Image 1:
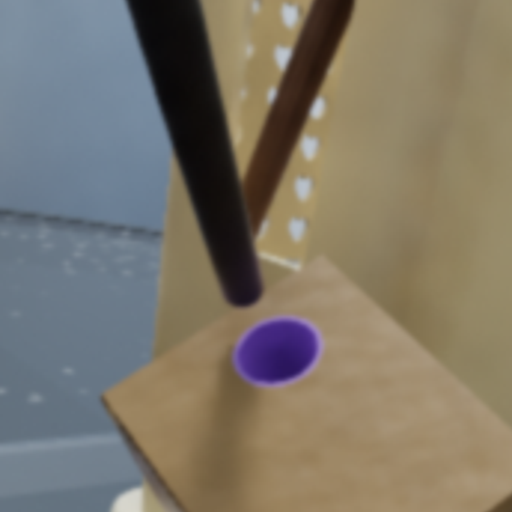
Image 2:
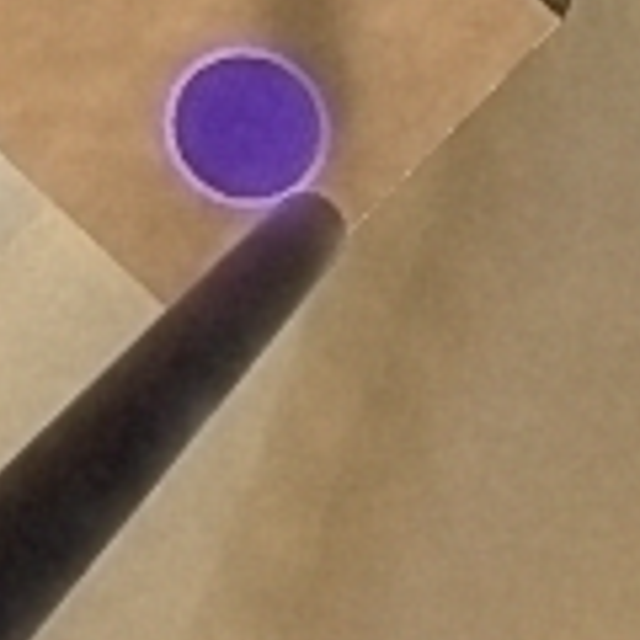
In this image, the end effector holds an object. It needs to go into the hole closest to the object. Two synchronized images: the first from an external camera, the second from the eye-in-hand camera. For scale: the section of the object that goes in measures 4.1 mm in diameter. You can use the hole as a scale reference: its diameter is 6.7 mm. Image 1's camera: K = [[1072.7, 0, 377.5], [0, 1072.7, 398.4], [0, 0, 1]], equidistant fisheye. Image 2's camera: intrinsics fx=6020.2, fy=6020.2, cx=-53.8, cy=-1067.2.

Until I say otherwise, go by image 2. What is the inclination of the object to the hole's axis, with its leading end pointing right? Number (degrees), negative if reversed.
+7
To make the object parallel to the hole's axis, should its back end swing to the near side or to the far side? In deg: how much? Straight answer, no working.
Far side, 4°
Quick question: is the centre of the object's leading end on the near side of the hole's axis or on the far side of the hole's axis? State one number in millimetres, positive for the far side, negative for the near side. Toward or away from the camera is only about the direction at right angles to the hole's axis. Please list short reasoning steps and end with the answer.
Image 2: leading end at (311, 227), hole at (246, 127)
Image 1: leading end at (244, 294), hole at (277, 350)
Let g be the gap along the axis, d the offset away from image 2's camera, and s the offset to the right in image 2
s ≈ 4.3 mm
In image 2 it looks 2.9 mm out along the axis: 0.35 g + 0.94 d - 0.02 s = 2.9
In image 1 it looks 5.3 mm out along the axis: 0.67 g + 0.49 d + 0.55 s = 5.3
Solving: g = 2.8 mm, d = 2.1 mm
So: +2.1
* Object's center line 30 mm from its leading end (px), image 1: (167, 12)
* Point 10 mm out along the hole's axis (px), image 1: (250, 265)
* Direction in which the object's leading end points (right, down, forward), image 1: [0.06, 0.51, 0.86]
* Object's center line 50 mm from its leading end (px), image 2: (14, 552)
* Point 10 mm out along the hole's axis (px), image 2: (216, 203)
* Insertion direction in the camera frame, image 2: [0.18, -0.14, 0.97]
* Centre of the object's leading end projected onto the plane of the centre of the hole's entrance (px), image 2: (318, 206)
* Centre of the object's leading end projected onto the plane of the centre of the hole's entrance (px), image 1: (252, 316)
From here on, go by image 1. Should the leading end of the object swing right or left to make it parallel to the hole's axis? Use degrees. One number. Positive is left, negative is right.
-2
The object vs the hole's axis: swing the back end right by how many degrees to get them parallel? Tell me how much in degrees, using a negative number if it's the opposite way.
-2
